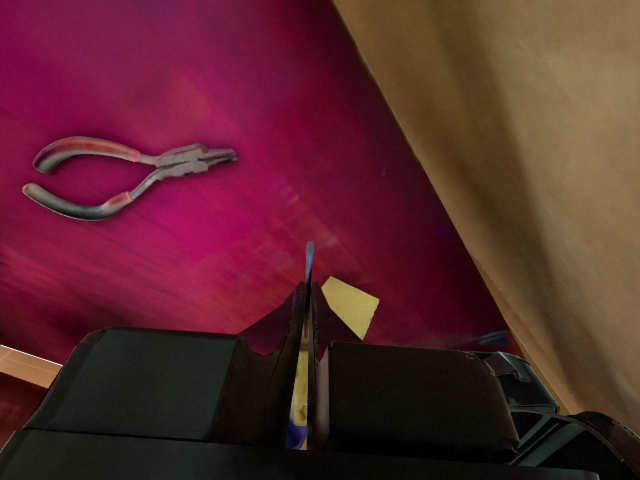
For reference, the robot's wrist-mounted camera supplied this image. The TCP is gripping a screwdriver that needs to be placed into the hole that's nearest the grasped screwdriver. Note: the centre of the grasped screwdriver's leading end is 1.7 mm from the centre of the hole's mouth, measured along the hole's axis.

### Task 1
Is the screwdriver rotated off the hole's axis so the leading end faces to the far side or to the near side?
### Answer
near side
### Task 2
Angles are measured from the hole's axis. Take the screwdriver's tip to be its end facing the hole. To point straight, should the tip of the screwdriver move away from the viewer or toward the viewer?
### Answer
away
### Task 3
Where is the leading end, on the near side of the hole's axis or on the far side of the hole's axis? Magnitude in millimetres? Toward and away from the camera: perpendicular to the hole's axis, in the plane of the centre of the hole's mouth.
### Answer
far side, 9 mm
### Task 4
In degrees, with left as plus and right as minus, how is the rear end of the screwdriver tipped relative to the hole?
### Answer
+7°
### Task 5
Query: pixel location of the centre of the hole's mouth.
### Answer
[285, 426]
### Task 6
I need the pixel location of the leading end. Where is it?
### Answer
[301, 413]
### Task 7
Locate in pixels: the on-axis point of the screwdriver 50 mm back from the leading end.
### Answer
[304, 358]
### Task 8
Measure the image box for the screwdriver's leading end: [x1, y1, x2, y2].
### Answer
[287, 400, 315, 427]
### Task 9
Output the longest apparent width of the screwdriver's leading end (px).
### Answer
27 px
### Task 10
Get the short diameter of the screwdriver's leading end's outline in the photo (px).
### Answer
26 px
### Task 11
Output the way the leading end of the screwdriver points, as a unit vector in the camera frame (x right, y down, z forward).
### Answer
[-0.06, 0.88, 0.48]
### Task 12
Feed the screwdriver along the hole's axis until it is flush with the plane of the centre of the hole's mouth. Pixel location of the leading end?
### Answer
[301, 414]
